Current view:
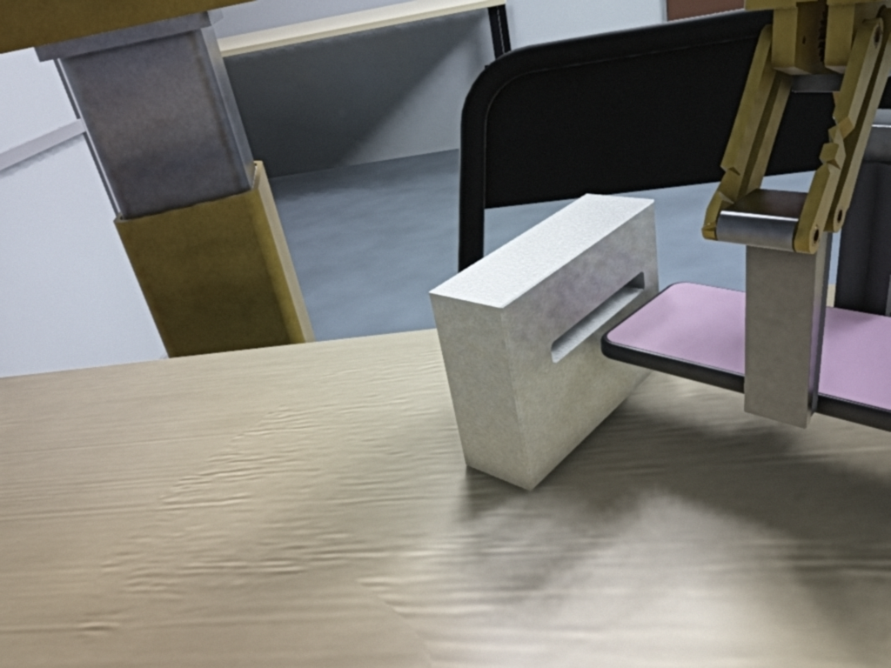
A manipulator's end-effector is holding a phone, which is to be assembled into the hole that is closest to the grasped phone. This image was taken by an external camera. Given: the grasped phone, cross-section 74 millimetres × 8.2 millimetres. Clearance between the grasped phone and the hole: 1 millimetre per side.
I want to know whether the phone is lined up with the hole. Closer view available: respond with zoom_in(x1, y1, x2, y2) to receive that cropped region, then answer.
zoom_in(401, 80, 891, 570)
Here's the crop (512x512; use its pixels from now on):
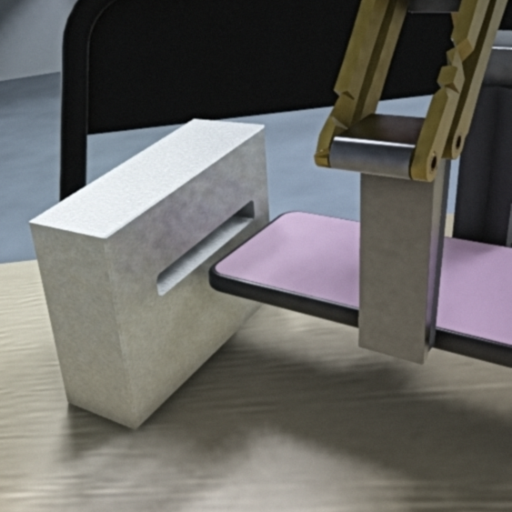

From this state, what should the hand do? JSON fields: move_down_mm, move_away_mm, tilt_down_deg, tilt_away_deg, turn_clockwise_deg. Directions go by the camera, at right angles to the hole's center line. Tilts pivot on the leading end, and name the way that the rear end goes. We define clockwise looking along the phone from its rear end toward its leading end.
{"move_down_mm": 2.8, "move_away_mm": -25.5, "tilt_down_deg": -1, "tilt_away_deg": 0, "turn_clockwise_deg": -3}
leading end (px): (246, 245)
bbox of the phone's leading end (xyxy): [204, 210, 282, 284]
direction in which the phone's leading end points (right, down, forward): [-0.73, -0.21, 0.66]
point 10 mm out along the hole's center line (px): (230, 249)
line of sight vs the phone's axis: 63°
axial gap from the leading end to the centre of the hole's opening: 3 mm
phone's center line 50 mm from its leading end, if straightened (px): (357, 267)
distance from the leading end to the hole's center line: 26 mm
